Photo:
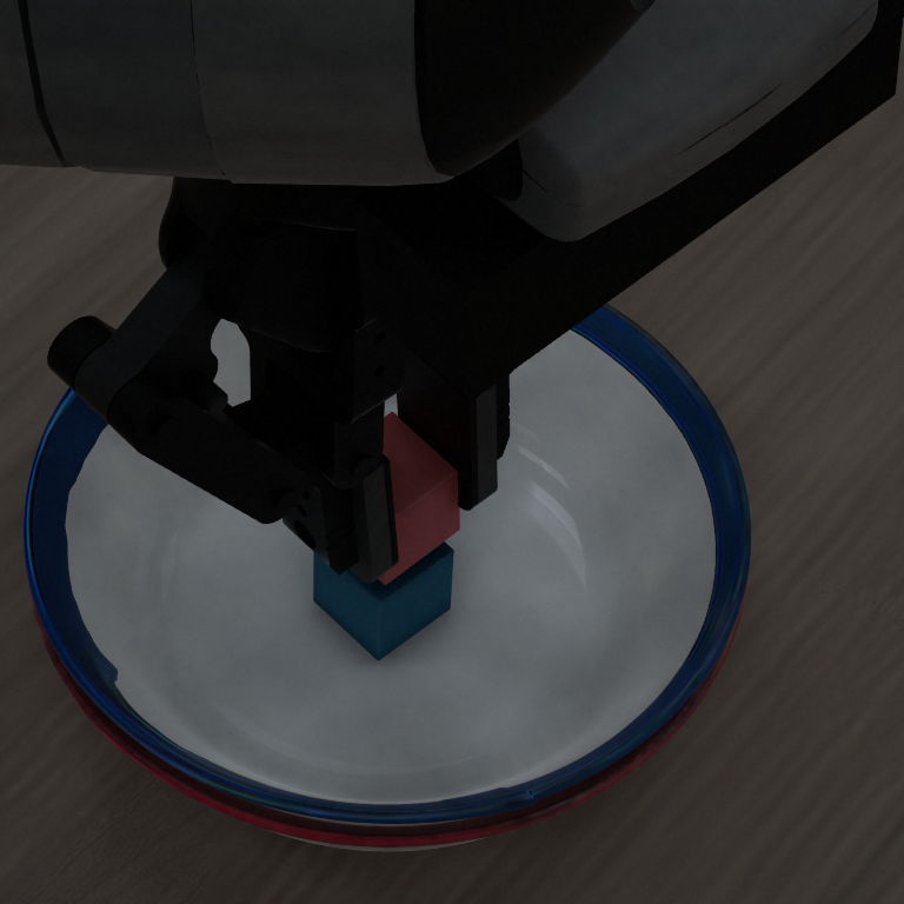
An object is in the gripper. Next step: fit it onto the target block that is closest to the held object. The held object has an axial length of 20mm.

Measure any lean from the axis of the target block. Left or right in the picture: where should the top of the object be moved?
Right
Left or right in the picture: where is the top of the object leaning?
Left
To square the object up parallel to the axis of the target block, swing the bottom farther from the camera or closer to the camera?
Closer
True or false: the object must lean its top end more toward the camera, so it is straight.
False
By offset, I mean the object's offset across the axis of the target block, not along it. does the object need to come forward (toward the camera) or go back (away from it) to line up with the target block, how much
forward, 2.1 mm
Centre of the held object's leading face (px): [390, 528]
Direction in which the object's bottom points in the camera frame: [0.02, 0.60, 0.80]
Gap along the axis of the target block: 3.0 mm
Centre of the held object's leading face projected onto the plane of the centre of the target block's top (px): [390, 537]
